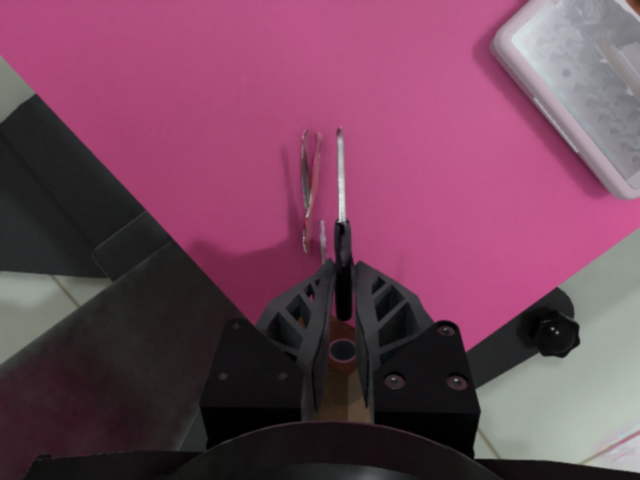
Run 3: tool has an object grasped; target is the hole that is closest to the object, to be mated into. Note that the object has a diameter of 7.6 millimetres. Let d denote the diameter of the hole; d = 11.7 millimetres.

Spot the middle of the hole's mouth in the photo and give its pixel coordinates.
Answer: [343, 350]

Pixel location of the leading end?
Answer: [344, 316]

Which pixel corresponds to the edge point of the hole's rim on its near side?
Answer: [343, 360]

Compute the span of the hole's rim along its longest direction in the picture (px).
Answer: 26

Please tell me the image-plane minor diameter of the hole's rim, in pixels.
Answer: 20

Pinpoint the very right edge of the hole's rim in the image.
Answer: [356, 350]

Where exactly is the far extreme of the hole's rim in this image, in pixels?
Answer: [343, 340]

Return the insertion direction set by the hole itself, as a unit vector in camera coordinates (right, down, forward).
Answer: [0.03, 0.80, 0.59]

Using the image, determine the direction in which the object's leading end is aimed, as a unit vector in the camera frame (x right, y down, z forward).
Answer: [0.05, 0.85, 0.52]

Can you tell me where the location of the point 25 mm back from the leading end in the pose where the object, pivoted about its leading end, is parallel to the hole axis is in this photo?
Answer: [344, 271]

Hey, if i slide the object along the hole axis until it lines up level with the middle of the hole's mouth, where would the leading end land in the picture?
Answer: [344, 352]

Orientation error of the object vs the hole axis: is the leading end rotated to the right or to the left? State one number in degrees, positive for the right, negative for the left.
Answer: 1

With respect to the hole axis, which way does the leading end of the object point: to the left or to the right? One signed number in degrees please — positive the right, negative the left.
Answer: 1

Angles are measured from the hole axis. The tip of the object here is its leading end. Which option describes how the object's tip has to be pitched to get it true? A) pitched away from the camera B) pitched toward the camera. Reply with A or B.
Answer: A

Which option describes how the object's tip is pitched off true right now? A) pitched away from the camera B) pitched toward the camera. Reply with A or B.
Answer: B

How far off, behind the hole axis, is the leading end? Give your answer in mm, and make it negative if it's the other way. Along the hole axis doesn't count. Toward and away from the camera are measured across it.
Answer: -1.6

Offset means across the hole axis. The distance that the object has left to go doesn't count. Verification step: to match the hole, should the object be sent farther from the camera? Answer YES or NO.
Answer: YES
